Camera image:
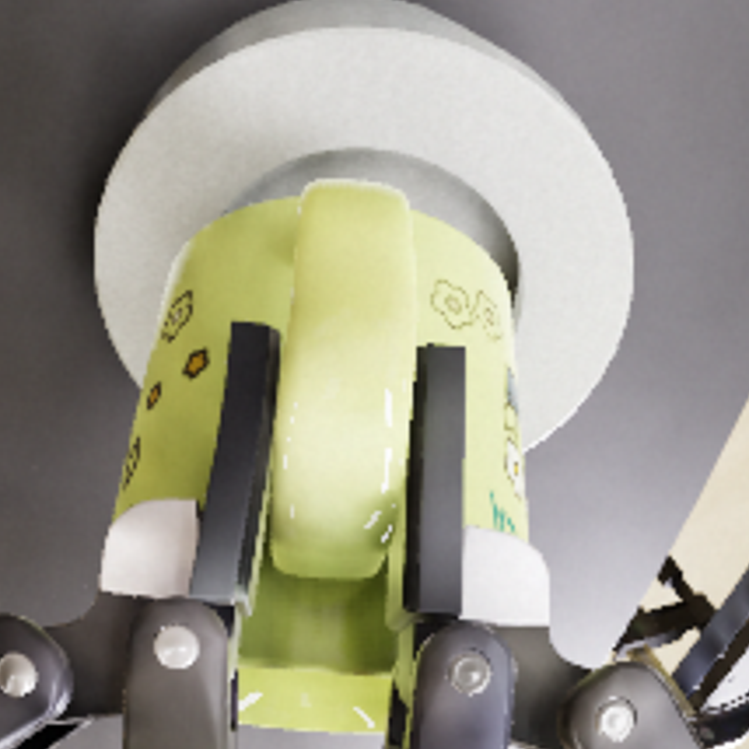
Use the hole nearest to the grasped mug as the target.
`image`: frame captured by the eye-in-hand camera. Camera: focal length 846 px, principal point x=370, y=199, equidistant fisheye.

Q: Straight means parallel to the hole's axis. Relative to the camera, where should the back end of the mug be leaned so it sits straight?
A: Toward the camera

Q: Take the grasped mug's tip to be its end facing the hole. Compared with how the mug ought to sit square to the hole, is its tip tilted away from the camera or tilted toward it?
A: Toward it

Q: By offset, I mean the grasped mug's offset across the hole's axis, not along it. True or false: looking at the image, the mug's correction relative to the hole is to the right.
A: True

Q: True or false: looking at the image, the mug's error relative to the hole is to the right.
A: False

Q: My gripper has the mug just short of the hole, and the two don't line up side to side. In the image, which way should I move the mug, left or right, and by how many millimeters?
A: Right, 5.6 mm

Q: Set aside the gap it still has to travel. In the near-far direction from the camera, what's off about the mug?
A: It's too near the camera.

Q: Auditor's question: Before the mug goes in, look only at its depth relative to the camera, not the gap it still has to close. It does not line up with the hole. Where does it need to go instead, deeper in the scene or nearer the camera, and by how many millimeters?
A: Deeper in the scene, 8.3 mm

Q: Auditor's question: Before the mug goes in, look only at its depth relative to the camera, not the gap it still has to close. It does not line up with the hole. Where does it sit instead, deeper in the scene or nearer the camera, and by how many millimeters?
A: Nearer the camera, 8.3 mm
